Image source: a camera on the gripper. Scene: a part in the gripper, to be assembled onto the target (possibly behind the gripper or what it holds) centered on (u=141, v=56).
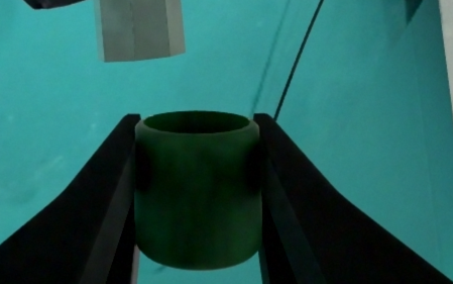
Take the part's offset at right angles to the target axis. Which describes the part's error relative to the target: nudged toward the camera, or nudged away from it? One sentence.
It's nudged toward the camera.

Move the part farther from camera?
Yes

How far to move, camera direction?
12 mm away from the camera.

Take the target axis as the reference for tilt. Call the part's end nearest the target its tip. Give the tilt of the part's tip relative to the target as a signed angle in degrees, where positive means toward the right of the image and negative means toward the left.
+5°

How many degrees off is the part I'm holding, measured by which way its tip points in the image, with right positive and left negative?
5°

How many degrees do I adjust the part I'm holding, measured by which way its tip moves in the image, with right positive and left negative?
-5°

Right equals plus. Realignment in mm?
-9 mm
